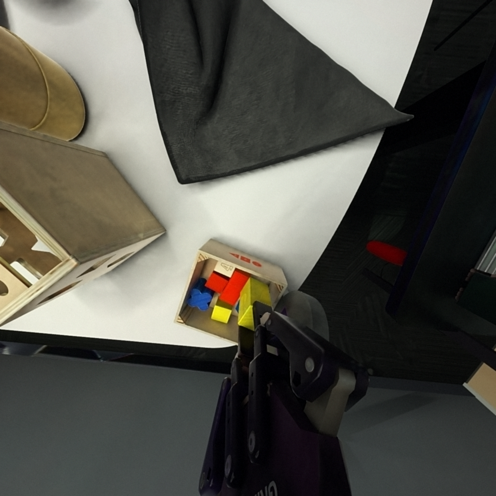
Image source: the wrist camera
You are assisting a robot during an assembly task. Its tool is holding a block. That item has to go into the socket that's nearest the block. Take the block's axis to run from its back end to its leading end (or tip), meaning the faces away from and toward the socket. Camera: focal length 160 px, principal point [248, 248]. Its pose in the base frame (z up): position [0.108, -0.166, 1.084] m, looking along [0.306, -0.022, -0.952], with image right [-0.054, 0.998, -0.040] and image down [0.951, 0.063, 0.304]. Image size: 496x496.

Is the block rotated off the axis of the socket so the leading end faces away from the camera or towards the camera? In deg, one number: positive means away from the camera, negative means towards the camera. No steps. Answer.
4.1
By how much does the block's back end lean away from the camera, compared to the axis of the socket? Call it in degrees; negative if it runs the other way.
-4.1
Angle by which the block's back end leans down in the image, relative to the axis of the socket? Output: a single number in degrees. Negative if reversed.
-1.3
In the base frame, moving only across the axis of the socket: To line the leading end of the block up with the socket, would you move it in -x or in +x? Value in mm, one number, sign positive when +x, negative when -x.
17
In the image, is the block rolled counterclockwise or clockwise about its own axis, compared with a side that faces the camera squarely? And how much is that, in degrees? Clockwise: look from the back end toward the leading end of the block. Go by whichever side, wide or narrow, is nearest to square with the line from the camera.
clockwise, 34.3°
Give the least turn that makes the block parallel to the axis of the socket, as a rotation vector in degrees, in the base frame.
[2, -1, 3]
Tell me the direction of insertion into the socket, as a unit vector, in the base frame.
[0.38, 0.93, 0.00]
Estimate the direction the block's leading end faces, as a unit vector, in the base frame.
[0.43, 0.90, -0.04]
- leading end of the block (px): [264, 307]
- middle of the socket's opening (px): [282, 334]
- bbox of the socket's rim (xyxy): [273, 307, 295, 369]
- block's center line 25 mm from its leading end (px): [247, 299]
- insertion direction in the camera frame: [0.90, 0.42, 0.10]
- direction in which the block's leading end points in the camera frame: [0.88, 0.45, 0.16]
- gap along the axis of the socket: 33 mm
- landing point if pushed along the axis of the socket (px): [287, 316]
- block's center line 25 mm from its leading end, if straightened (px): [246, 299]
